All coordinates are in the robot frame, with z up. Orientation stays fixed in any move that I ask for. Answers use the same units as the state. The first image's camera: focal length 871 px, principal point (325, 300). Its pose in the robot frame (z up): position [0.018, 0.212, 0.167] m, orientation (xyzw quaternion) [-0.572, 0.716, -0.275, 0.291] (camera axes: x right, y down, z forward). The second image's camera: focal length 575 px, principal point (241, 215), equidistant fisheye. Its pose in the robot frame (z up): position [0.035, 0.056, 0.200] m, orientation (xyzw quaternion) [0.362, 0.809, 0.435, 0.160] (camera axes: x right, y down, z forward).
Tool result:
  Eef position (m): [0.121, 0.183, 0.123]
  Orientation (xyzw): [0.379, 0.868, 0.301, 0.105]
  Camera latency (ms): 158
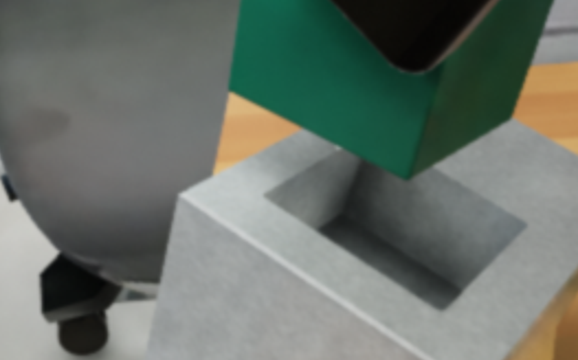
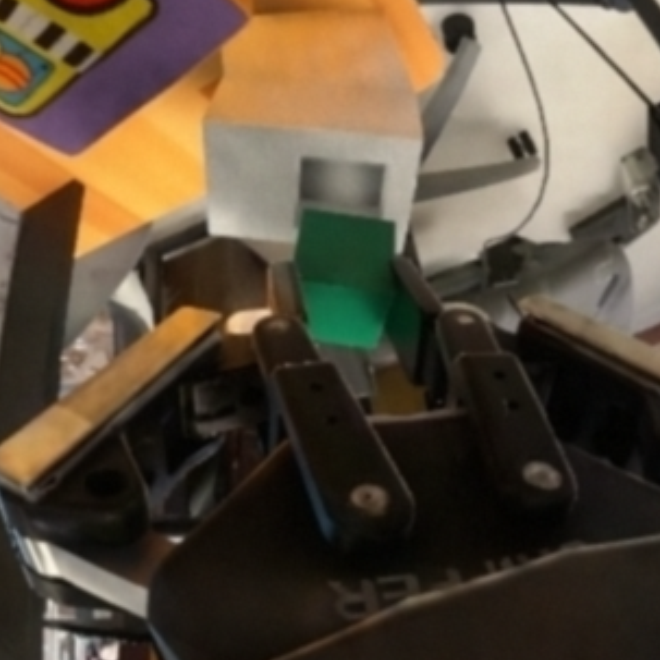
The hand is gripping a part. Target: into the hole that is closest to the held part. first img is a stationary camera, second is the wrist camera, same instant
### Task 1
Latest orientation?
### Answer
[0.379, 0.868, 0.301, 0.105]

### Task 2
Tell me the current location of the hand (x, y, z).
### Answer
[0.121, 0.183, 0.123]

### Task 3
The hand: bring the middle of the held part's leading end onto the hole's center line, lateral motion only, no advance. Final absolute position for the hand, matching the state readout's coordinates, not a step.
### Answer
[0.117, 0.176, 0.120]
